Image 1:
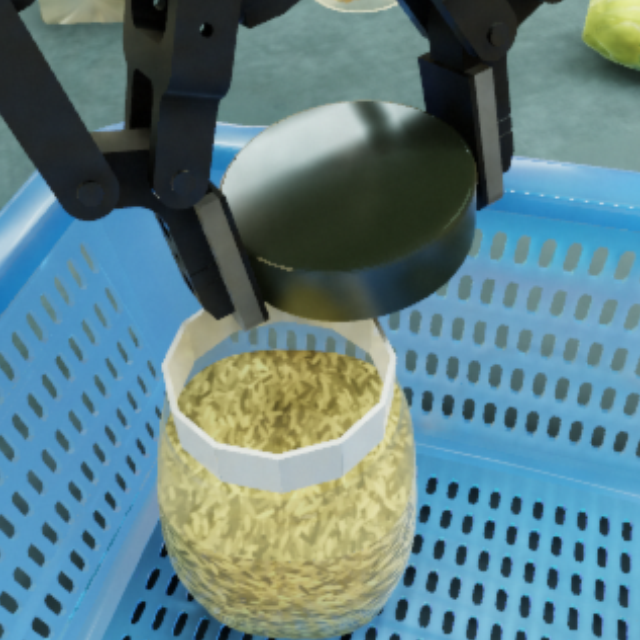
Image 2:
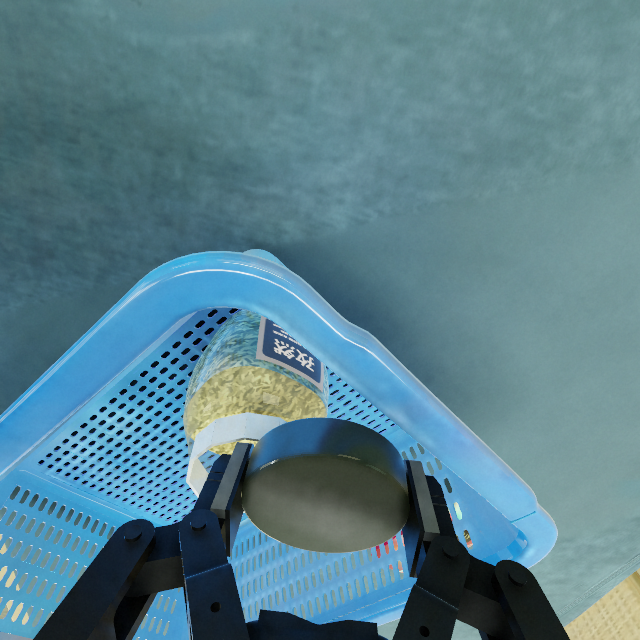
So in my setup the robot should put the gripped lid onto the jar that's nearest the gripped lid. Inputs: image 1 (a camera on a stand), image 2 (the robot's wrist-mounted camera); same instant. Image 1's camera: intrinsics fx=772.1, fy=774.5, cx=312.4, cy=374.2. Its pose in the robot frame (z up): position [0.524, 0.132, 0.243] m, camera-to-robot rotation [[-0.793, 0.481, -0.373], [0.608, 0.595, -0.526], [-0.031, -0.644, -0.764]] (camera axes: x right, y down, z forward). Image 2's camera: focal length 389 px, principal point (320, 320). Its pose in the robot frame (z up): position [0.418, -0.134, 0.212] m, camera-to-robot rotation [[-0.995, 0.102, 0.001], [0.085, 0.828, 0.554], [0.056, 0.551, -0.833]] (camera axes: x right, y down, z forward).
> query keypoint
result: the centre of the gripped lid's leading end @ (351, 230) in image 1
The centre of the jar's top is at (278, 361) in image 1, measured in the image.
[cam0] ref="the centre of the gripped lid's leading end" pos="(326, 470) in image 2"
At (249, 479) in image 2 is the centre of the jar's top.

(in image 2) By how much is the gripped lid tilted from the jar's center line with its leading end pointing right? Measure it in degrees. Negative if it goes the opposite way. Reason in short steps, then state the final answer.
Leading end at (326, 470)
10 mm back along its center line: (325, 492)
If it were straight, that would be at (328, 492)
The difference has a component of 3.4 px left
At about 2.52 px/mm, that's 3.4 / 2.52 = 1.3 mm
Its tail end leans asin(1.3 / 10) = 7° that way, so its leading end points right
Answer: 7
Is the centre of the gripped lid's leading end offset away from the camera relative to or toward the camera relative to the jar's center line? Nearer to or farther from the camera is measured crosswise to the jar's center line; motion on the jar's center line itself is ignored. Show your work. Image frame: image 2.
Image 2: leading end at (326, 470), jar at (249, 479)
Image 1: leading end at (351, 230), jar at (278, 361)
Let g be the gap along the axis, d the offset away from image 2's camera, and s the offset to the right in image 2
s ≈ 33.8 mm
In image 2 it looks -4.8 mm out along the axis: 0.83 g + 0.56 d - 0.06 s = -4.8
In image 1 it looks 32.4 mm out along the axis: 0.66 g - 0.69 d + 0.3 s = 32.4
Solving: g = 11.2 mm, d = -21.5 mm
Answer: toward
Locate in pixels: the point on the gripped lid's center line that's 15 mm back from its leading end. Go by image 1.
(344, 185)
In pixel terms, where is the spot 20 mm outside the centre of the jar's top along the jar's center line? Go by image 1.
(272, 302)
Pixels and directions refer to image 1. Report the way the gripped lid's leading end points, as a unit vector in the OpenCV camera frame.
[0.15, 0.59, 0.79]
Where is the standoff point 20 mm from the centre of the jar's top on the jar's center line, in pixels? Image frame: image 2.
(244, 521)
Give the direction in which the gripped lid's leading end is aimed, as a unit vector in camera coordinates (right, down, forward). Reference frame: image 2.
[0.08, -0.54, 0.84]
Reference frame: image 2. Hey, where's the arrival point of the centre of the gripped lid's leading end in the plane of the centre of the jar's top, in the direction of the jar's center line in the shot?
(324, 448)
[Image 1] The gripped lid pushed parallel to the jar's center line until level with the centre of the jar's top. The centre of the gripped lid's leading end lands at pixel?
(351, 262)
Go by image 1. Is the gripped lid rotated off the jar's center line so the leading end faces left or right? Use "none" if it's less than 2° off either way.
right
